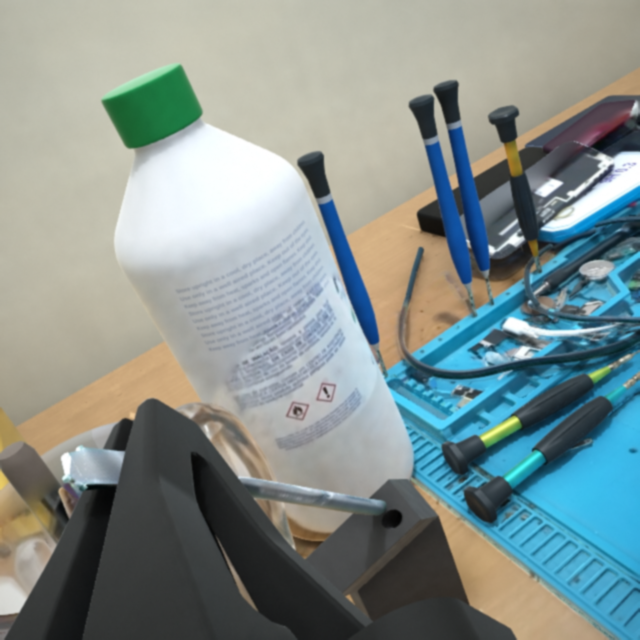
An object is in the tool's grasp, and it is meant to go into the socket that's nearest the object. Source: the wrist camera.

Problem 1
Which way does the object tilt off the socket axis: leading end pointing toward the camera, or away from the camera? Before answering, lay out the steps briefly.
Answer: If it were straight, the object would be seen about 20° from end-on
It's seen about 19° from end-on
Its tail end leans 20 - 19 = 1° toward the camera, so its leading end points away from the camera
=> Away

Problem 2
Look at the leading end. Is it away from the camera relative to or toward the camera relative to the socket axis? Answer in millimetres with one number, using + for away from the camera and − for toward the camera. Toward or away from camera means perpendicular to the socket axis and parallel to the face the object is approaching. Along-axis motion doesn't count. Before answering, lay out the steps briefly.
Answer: Leading end at (380, 508), socket at (391, 519)
Gap along the axis ≈ 0.4 mm
Pushed straight in, it lands at (381, 508)
Its miss has a component of 8.4 px away from the camera
Scale that way ≈ 2.7 px/mm
Offset = 8.4 / 2.7 = 3.1 mm
=> 3.1

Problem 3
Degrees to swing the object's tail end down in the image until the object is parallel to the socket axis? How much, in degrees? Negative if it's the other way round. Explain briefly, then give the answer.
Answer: Leading end at (380, 508)
50 mm back along its center line: (324, 498)
If it were straight, that would be at (322, 516)
The difference has a component of 17.4 px up in the image
At about 3.66 px/mm, that's 17.4 / 3.66 = 4.8 mm
Its tail end leans asin(4.8 / 50) = 6° that way, so its leading end points down in the image
=> 6

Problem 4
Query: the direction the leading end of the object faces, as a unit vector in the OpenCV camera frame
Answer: [0.40, 0.31, 0.86]

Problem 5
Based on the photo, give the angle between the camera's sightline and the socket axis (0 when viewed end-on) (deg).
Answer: 19 deg

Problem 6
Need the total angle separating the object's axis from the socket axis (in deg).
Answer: 6 deg
